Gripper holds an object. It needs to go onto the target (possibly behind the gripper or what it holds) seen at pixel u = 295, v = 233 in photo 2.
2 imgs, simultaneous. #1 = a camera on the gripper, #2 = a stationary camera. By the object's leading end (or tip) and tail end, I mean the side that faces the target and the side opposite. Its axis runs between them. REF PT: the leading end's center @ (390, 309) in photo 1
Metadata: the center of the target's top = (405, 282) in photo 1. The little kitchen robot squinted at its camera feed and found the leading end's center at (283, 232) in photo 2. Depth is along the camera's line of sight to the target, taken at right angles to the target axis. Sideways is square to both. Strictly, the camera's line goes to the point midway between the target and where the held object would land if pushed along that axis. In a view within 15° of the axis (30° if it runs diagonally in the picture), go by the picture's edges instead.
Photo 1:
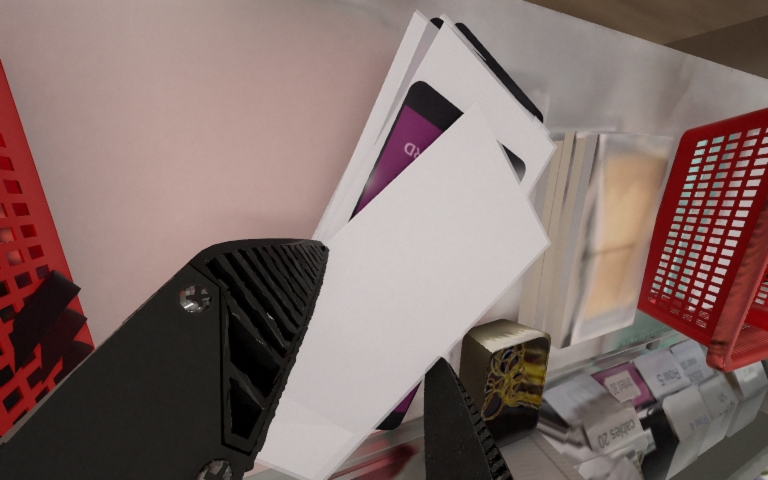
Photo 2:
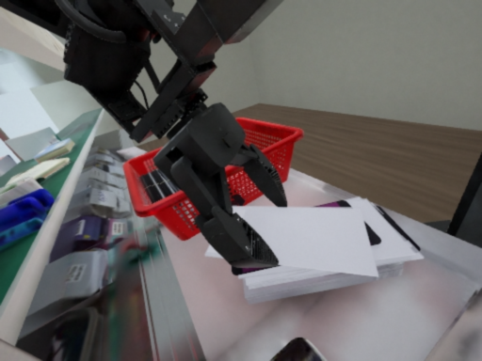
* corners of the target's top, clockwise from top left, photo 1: (416, 73), (530, 165), (397, 431), (256, 421)
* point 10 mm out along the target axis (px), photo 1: (414, 290)
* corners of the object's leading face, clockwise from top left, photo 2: (229, 206), (360, 208), (378, 277), (204, 256)
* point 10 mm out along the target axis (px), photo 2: (294, 227)
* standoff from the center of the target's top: 0.0031 m
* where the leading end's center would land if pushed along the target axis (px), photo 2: (283, 233)
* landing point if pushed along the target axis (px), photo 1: (388, 306)
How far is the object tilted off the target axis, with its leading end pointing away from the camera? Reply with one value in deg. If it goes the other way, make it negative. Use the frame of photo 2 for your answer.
1
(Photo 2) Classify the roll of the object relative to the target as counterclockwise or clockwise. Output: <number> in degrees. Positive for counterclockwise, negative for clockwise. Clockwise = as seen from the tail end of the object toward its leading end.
-22
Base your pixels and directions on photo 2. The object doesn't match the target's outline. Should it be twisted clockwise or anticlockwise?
anticlockwise
